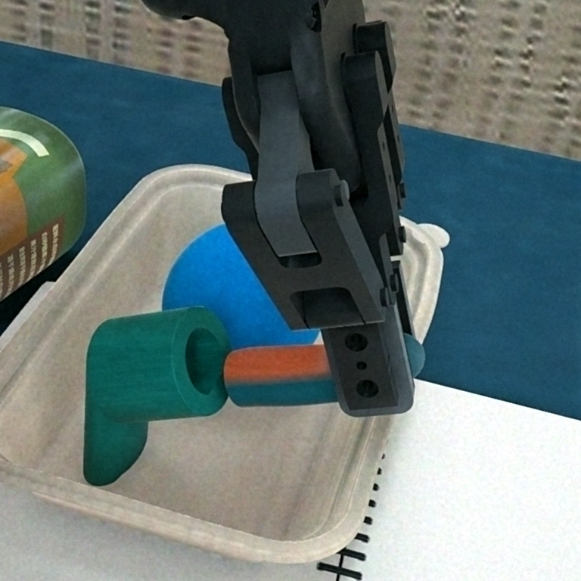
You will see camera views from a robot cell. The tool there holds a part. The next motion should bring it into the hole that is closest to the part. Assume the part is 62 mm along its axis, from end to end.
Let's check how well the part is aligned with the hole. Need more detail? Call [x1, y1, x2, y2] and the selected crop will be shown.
[120, 280, 360, 520]
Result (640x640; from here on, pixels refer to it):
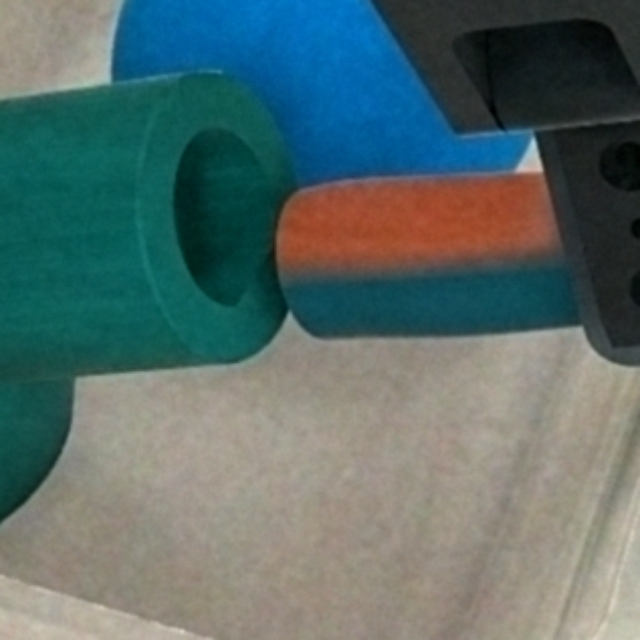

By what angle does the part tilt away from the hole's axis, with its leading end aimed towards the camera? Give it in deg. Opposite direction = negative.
1.4

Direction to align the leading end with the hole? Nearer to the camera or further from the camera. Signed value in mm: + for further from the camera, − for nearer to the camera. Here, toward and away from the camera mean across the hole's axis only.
-13.6

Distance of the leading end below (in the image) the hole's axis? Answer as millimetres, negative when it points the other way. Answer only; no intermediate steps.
6.6

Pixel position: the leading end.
(315, 262)

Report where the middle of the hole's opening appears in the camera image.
(225, 215)

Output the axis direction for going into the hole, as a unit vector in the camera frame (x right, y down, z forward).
[-0.87, 0.13, 0.47]

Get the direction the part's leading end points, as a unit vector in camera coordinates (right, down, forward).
[-0.89, 0.12, 0.45]

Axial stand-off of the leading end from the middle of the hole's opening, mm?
3.3 mm

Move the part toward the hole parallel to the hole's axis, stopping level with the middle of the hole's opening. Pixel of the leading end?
(292, 264)

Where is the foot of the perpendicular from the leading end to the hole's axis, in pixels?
(249, 212)

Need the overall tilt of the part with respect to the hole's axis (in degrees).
1.6°
